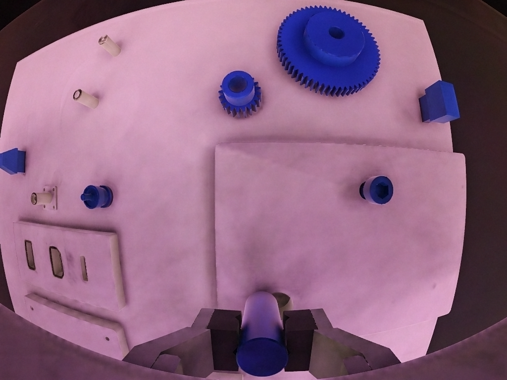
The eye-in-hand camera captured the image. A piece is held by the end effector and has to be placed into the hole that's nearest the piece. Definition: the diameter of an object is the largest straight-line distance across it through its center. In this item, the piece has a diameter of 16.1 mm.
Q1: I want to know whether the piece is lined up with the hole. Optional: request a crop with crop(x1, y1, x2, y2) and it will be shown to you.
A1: crop(190, 250, 320, 380)
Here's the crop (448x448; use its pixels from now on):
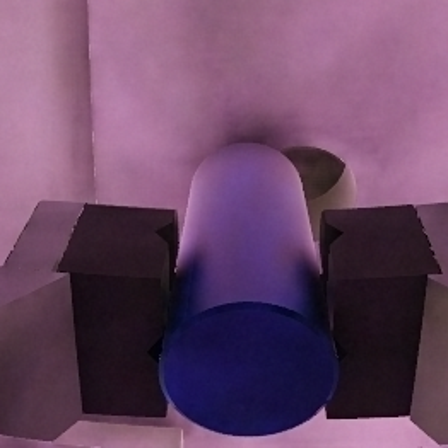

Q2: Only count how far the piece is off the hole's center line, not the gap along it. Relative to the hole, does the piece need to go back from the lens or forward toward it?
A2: Back from the lens, 2.1 mm.

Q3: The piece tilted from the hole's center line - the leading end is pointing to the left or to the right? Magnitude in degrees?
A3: 0.8 degrees left

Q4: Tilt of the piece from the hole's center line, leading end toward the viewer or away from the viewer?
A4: Away

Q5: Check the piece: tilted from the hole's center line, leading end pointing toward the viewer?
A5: No

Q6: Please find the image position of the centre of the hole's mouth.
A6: (299, 197)

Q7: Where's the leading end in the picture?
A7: (246, 192)

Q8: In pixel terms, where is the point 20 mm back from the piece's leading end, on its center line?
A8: (246, 248)

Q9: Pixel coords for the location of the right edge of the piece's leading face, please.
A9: (302, 188)

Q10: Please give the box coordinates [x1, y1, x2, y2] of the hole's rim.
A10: [242, 146, 356, 244]

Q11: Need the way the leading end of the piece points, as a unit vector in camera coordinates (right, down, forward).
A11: [0.03, 0.12, 0.99]

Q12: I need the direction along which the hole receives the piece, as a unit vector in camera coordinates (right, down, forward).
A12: [0.04, 0.00, 1.00]

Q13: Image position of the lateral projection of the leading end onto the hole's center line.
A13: (300, 201)

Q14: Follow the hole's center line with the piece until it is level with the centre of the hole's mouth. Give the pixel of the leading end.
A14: (246, 188)
